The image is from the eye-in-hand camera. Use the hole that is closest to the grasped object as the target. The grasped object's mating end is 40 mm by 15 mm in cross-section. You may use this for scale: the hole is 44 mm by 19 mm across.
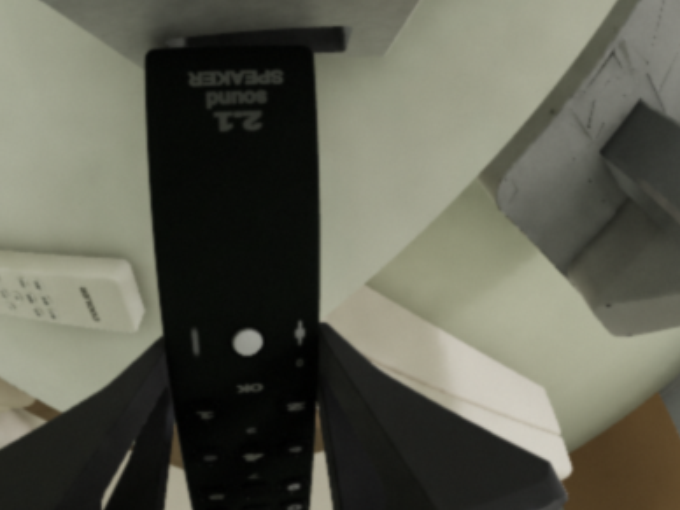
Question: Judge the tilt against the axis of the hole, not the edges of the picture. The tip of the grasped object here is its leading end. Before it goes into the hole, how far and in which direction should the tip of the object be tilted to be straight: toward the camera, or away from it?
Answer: 5° away from the camera

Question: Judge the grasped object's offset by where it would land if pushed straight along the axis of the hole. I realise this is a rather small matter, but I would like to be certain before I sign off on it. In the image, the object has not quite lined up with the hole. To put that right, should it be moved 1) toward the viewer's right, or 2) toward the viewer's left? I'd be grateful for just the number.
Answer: 1

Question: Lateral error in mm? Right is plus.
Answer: -8 mm

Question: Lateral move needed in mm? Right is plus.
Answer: 8 mm
